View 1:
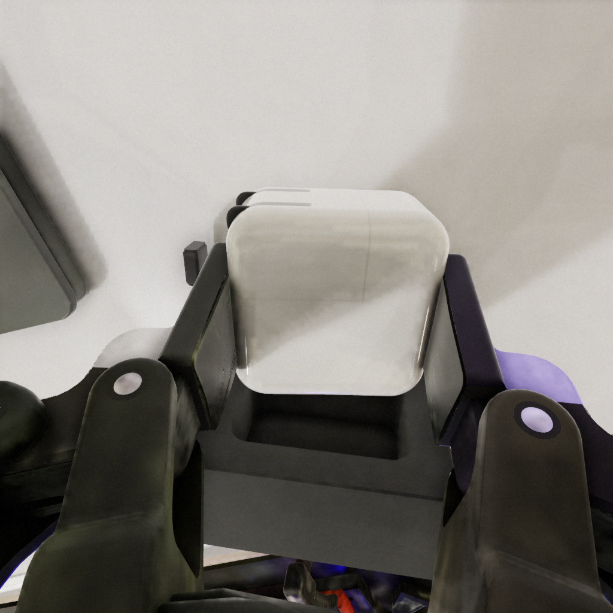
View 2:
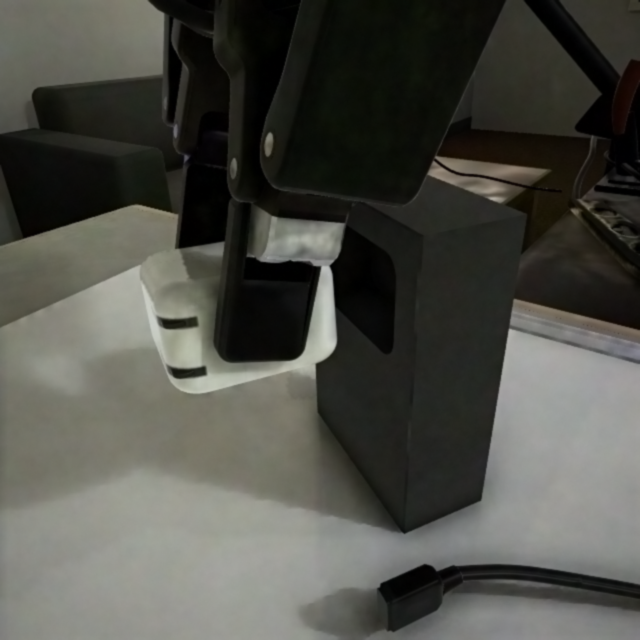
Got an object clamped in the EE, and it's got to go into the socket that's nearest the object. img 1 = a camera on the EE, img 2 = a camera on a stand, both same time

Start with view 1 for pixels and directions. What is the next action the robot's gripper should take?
Turn the object 8.2 degrees clockwise, as seen from its rear end. Then slide it straight in.
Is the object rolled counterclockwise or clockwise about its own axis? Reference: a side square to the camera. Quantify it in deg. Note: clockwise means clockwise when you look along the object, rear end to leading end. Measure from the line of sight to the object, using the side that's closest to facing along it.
counterclockwise, 5.2 degrees
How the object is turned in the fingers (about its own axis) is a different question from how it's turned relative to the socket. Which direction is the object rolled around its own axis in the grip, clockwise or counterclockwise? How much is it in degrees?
counterclockwise, 6.0 degrees
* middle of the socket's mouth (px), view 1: (322, 407)
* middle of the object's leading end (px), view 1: (325, 367)
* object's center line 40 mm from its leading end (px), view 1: (335, 222)
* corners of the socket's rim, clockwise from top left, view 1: (254, 366), (403, 382), (413, 462), (224, 438)
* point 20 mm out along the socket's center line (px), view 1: (326, 349)
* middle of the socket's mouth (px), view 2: (353, 279)
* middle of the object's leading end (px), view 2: (311, 289)
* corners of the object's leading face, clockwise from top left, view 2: (283, 235), (336, 262), (342, 351), (291, 309)
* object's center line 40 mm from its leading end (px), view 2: (172, 318)
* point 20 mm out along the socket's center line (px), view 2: (291, 293)
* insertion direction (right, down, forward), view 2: [0.91, -0.23, 0.34]
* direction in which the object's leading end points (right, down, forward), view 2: [0.91, -0.21, 0.34]
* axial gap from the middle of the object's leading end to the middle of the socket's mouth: 13.8 mm
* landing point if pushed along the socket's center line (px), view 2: (353, 279)
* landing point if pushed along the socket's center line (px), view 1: (323, 407)
